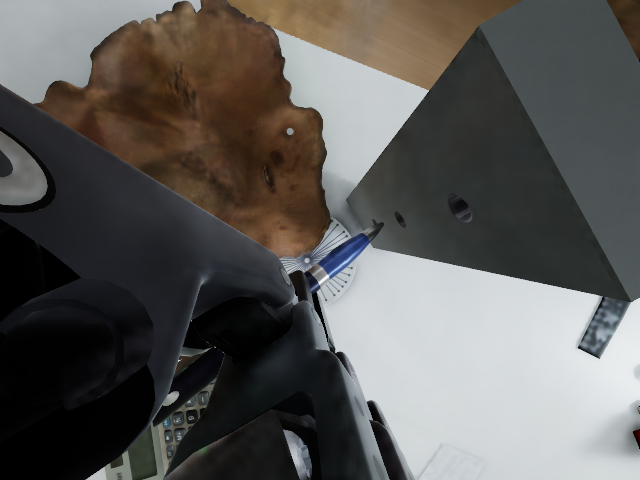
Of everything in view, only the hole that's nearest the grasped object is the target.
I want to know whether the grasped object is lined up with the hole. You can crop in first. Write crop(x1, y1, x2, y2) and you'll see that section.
crop(330, 180, 430, 280)
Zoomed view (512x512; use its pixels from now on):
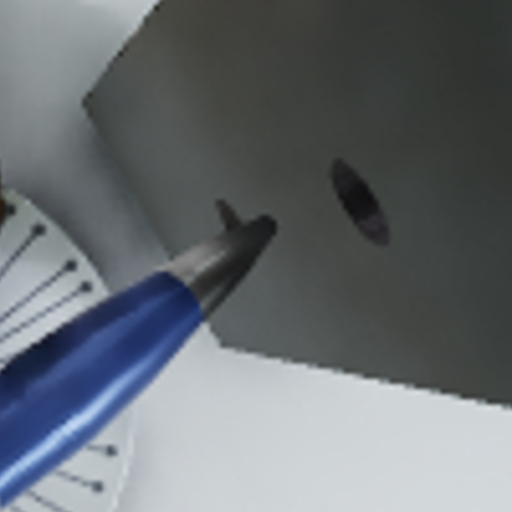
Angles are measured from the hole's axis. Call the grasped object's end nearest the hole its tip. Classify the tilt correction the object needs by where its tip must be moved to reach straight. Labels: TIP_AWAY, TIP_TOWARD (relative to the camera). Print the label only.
TIP_TOWARD
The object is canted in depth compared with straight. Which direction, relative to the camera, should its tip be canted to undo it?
Toward the camera
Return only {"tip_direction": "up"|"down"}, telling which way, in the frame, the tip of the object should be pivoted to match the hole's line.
{"tip_direction": "down"}
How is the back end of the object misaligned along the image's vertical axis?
Tilted down
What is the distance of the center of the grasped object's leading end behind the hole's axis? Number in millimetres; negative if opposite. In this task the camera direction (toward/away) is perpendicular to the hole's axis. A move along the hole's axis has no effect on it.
1
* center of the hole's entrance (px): (359, 203)
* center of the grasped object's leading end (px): (269, 224)
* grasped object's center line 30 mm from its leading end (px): (73, 383)
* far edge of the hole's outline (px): (347, 210)
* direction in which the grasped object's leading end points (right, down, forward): [0.75, -0.56, 0.35]
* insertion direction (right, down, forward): [0.87, -0.50, 0.00]
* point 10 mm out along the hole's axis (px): (279, 249)
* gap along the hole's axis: 9 mm
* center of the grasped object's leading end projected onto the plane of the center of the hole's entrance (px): (343, 181)
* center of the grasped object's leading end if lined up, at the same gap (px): (285, 246)
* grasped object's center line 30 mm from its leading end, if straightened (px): (31, 360)
